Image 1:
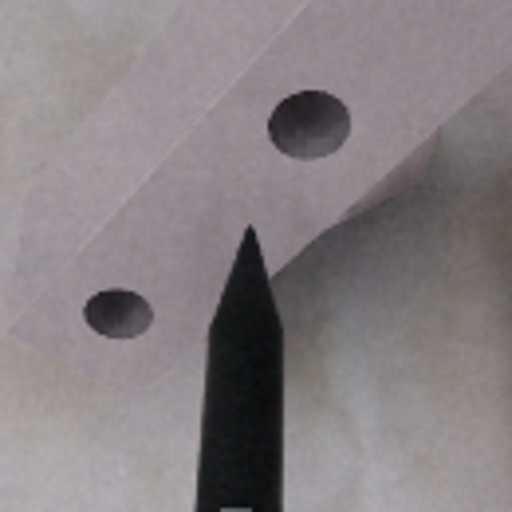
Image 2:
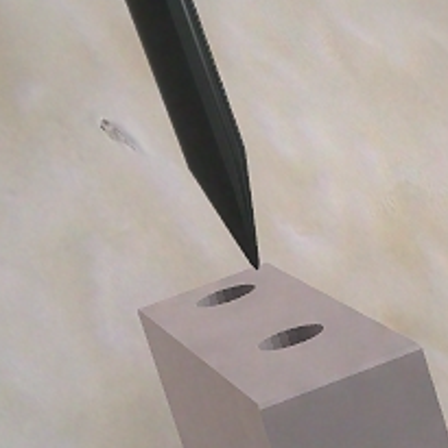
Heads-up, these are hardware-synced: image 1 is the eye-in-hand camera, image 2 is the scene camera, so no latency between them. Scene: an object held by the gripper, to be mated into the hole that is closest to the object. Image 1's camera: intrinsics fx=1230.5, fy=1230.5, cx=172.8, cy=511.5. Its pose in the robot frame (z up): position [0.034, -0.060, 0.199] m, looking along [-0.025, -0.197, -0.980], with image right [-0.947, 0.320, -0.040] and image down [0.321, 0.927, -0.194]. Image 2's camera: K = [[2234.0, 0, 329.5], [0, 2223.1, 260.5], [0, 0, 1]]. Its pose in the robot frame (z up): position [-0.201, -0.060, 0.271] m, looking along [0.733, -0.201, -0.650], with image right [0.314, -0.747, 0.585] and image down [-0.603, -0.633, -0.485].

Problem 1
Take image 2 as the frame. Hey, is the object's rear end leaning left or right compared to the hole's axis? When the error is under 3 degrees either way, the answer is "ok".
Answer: ok

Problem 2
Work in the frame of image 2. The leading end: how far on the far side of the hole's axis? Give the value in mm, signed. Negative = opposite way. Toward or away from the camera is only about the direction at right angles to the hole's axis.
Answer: +9.3

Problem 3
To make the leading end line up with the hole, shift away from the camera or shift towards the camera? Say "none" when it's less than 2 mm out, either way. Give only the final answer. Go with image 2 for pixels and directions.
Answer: towards

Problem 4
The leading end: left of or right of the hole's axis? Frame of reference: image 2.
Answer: left

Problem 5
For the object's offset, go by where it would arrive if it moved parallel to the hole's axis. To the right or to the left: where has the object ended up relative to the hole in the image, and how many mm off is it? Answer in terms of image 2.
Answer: To the left, 1.4 mm

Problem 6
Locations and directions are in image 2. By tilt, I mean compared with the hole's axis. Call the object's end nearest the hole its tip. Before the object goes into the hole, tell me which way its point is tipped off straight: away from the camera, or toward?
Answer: Toward
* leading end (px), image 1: (250, 225)
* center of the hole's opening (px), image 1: (309, 126)
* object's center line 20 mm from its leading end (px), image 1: (244, 369)
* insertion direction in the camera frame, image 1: [0.04, -0.81, 0.59]
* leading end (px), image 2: (257, 270)
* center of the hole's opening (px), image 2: (290, 337)
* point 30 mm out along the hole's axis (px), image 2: (220, 118)
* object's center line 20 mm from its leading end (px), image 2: (206, 129)
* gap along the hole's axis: 7.8 mm
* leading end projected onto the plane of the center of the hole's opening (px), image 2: (275, 324)
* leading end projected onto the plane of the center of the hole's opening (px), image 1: (250, 179)
